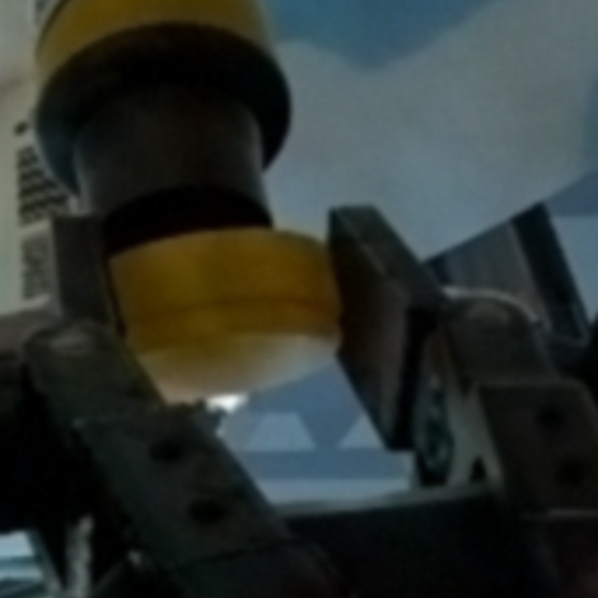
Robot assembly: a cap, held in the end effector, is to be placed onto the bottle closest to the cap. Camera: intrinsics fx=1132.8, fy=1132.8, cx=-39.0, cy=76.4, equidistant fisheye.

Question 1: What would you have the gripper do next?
Swing the cap's tail end 15.4° toward the camera, pivoting on its leading end. Move the cap 0.33 cm left and 0.54 cm away from the camera. Then push it straight on.
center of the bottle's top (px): [181, 247]
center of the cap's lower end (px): [206, 277]
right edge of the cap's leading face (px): [331, 259]
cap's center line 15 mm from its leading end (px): [217, 369]
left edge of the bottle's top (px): [87, 261]
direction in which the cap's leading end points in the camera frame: [-0.04, -0.86, 0.50]
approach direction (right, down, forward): [0.01, -0.70, 0.71]
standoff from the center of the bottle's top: 1.05 cm
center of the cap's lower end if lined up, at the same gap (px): [188, 299]
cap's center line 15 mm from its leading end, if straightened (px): [217, 359]
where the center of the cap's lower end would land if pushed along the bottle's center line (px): [198, 224]
